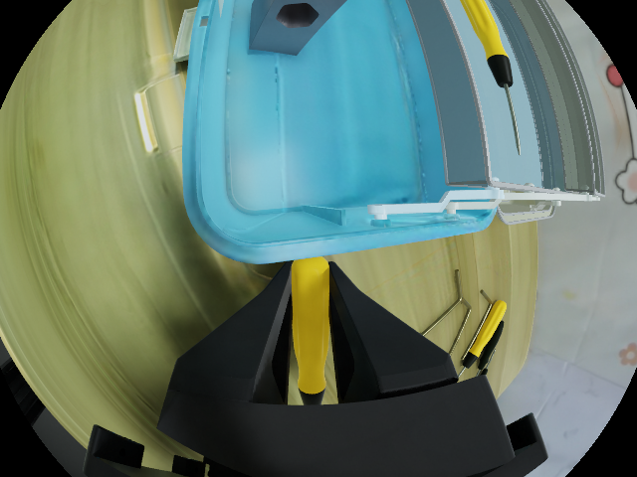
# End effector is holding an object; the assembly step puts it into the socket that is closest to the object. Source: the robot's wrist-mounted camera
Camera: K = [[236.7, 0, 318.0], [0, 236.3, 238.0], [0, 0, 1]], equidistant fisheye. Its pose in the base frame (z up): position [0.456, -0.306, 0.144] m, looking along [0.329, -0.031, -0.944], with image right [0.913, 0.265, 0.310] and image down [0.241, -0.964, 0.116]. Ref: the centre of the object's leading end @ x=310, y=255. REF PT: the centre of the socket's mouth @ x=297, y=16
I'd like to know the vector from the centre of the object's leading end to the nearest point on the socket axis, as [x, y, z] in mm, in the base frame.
[2.0, 0.8, -0.1]

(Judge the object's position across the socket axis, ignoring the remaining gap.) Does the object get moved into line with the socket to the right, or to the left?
right

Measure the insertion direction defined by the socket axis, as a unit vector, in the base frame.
[-0.35, 0.94, 0.00]

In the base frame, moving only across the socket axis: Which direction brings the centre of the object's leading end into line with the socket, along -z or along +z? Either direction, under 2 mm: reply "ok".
ok

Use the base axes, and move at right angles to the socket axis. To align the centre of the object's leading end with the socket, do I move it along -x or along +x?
+x

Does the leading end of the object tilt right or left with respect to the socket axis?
right

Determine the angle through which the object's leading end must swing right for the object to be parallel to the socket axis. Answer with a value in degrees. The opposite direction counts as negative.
-4.4
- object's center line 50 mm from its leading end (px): x=311, y=348
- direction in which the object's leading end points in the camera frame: [0.00, -0.99, -0.16]
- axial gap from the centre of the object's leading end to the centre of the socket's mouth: 129 mm
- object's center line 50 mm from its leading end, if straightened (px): x=318, y=349
